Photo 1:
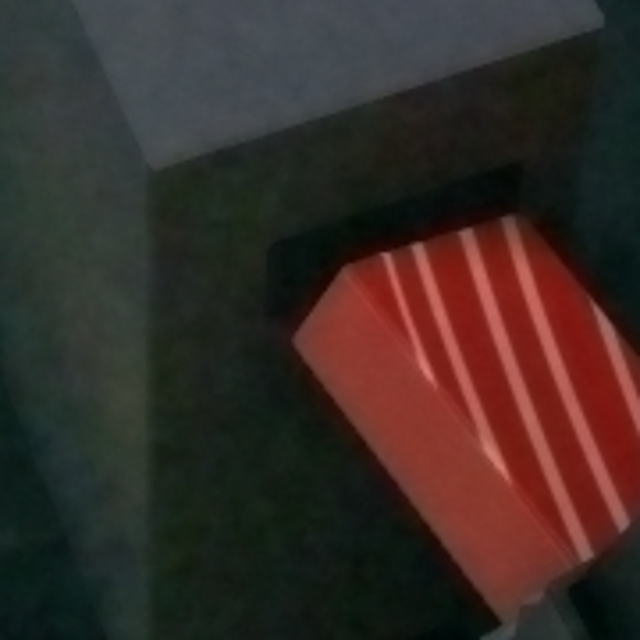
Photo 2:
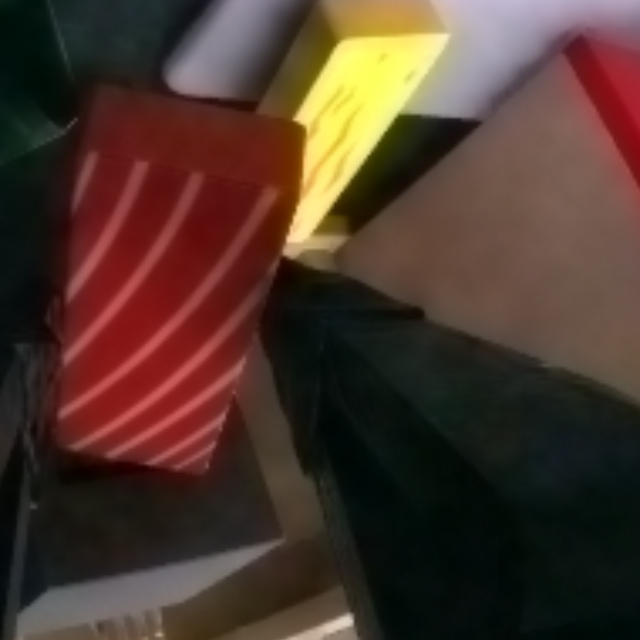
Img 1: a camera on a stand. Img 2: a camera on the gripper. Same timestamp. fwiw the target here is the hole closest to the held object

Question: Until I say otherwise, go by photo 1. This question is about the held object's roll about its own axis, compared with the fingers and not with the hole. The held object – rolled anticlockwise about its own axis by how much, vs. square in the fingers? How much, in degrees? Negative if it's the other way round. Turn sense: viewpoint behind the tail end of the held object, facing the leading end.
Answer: -13
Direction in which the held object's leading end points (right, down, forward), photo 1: [-0.61, -0.66, 0.44]
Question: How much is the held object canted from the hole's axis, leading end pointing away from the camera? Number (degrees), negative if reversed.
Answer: -10
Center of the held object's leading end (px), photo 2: (134, 434)
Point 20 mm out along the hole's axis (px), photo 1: (484, 411)
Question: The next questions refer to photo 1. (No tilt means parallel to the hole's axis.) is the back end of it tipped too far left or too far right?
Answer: right
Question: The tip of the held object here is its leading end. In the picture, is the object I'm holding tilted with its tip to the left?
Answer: Yes
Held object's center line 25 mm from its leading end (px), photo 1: (571, 484)
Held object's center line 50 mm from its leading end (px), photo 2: (170, 266)
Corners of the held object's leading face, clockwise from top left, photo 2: (67, 391), (213, 419), (204, 477), (53, 447)
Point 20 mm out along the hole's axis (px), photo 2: (166, 396)
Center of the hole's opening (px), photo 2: (124, 442)
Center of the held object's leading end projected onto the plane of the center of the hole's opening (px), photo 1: (390, 240)
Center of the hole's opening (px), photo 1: (395, 238)
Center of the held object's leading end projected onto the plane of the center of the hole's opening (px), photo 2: (126, 442)
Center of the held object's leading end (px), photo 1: (406, 272)
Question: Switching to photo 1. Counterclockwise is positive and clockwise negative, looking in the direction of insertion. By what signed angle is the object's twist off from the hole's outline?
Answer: -27°
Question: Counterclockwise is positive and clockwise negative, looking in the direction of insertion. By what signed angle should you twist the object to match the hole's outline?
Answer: +27°
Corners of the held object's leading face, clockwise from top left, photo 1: (340, 260), (522, 206), (467, 282), (284, 341)
